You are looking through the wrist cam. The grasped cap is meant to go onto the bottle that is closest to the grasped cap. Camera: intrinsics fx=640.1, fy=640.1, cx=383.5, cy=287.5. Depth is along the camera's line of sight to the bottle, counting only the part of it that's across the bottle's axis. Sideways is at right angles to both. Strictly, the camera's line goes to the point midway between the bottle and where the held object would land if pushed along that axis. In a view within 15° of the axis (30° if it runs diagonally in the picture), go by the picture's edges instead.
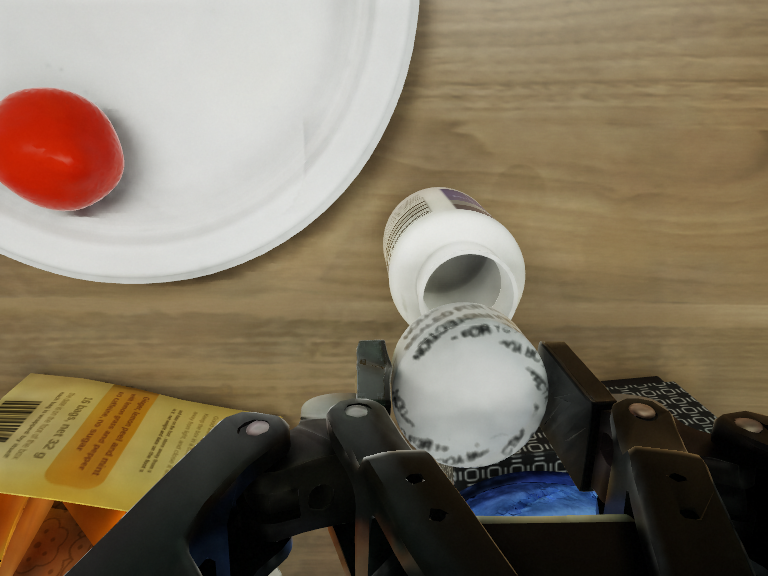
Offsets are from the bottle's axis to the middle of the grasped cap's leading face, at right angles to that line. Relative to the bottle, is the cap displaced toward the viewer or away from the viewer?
Away from the viewer
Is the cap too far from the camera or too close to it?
Too far from the camera, by 6 mm.
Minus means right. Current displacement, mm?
10 mm
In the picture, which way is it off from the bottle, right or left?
left
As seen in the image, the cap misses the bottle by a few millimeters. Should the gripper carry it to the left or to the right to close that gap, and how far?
To the right, 10 mm
